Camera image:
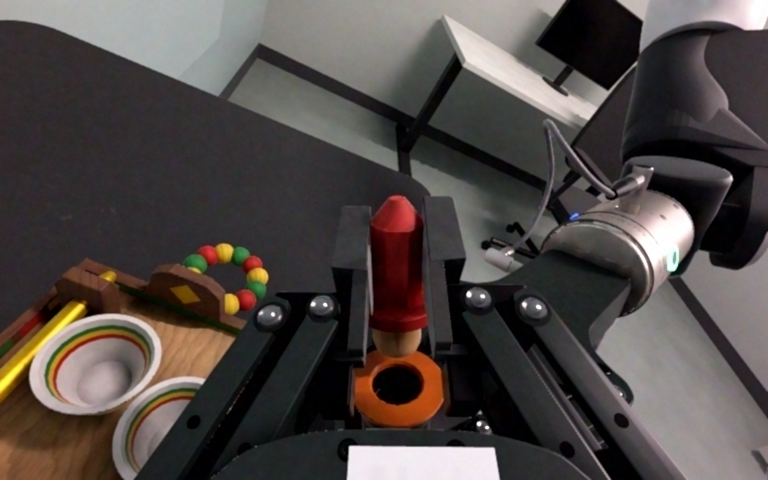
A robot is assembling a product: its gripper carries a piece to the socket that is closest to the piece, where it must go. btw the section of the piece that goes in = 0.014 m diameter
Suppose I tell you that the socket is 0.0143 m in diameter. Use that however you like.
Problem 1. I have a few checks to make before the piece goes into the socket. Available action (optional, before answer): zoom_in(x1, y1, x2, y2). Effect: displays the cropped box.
zoom_in(230, 140, 570, 480)
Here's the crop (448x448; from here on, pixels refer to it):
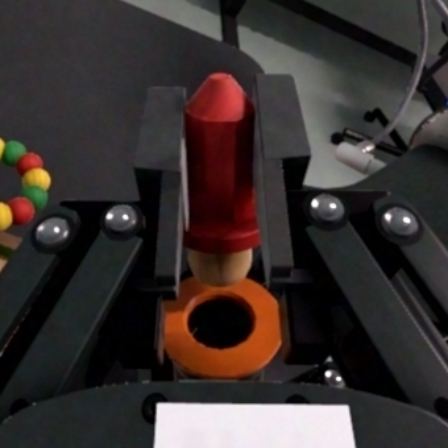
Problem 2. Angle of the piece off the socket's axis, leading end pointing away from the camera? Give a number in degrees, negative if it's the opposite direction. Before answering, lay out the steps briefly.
Leading end at [219, 267]
30 mm back along its center line: [219, 150]
If it were straight, that would be at [221, 151]
The difference has a component of 1.2 px further from the camera
At about 2.48 px/mm, that's 1.2 / 2.48 = 0.5 mm
Its tail end leans asin(0.5 / 30) = 1° that way, so its leading end points nearer to the camera
Answer: -1
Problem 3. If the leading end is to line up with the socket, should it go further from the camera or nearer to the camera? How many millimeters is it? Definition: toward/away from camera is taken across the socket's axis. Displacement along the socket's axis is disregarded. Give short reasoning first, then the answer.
Leading end at [219, 267], socket at [219, 317]
Gap along the axis ≈ 7.1 mm
Pushed straight in, it lands at [219, 290]
Its miss has a component of 26.9 px further from the camera
Scale that way ≈ 3.48 px/mm
Offset = 26.9 / 3.48 = 7.7 mm
Answer: 7.7 mm nearer
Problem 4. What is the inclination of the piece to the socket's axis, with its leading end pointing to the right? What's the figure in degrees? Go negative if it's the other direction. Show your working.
Leading end at [219, 267]
30 mm back along its center line: [219, 150]
If it were straight, that would be at [221, 151]
The difference has a component of 2.0 px to the left
At about 5.08 px/mm, that's 2.0 / 5.08 = 0.4 mm
Its tail end leans asin(0.4 / 30) = 1° that way, so its leading end points to the right
Answer: 1
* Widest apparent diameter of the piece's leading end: 59 px
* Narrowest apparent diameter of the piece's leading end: 41 px
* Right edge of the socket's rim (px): [253, 319]
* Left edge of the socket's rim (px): [185, 316]
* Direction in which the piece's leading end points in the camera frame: [0.01, 0.90, 0.44]
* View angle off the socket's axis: 41 deg
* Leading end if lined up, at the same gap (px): [220, 294]
